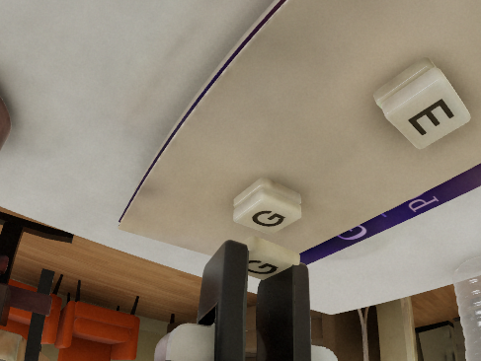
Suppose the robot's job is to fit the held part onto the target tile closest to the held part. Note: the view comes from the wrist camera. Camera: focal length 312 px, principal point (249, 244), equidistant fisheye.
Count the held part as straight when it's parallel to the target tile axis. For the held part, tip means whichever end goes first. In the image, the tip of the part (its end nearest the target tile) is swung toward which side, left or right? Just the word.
right
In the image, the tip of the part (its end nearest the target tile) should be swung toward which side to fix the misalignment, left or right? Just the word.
left
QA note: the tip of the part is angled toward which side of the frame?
Right
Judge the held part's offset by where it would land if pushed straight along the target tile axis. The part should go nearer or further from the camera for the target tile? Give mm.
Further, 6.6 mm.
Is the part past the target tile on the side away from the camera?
No
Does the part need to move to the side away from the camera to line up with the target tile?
Yes
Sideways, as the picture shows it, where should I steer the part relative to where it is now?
Further right
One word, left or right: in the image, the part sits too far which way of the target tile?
left
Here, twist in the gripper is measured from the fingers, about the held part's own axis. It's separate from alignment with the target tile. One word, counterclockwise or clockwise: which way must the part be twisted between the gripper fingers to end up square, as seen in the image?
counterclockwise
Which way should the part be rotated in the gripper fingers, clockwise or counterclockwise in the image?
Counterclockwise
